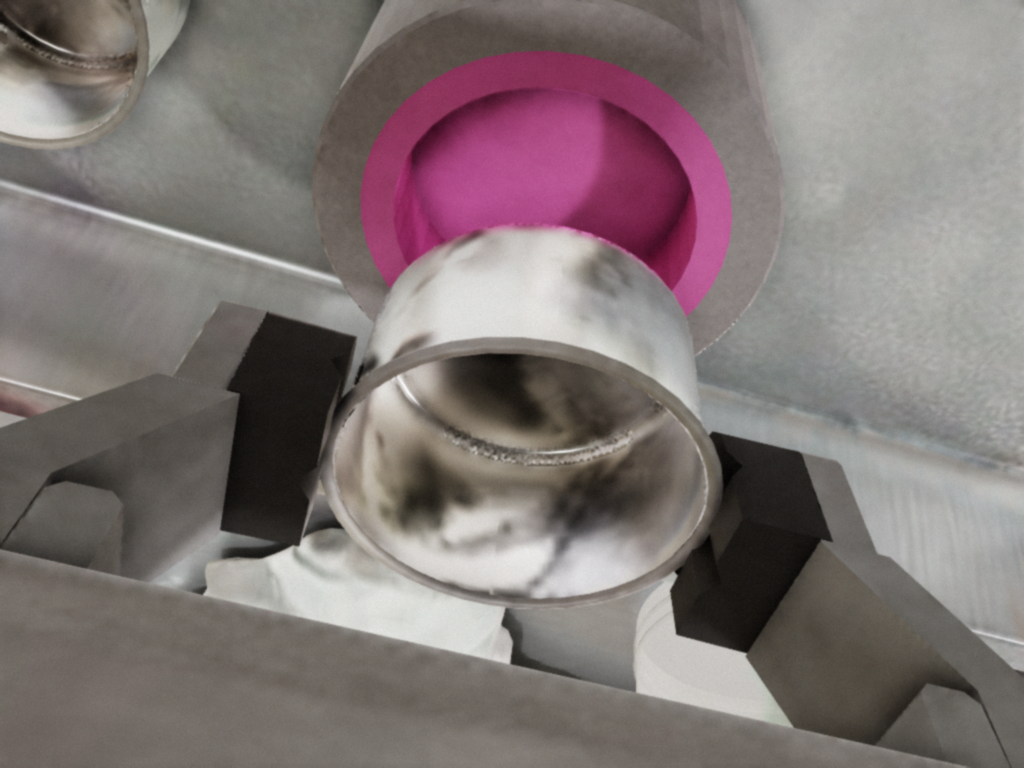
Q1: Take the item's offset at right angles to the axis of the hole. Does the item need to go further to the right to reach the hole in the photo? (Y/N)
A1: N
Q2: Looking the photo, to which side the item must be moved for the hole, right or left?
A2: Left
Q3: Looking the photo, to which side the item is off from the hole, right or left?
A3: Right
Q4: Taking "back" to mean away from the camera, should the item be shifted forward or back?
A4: forward
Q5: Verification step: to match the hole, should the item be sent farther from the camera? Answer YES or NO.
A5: NO
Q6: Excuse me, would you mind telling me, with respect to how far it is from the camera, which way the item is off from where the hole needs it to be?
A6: Too far from the camera
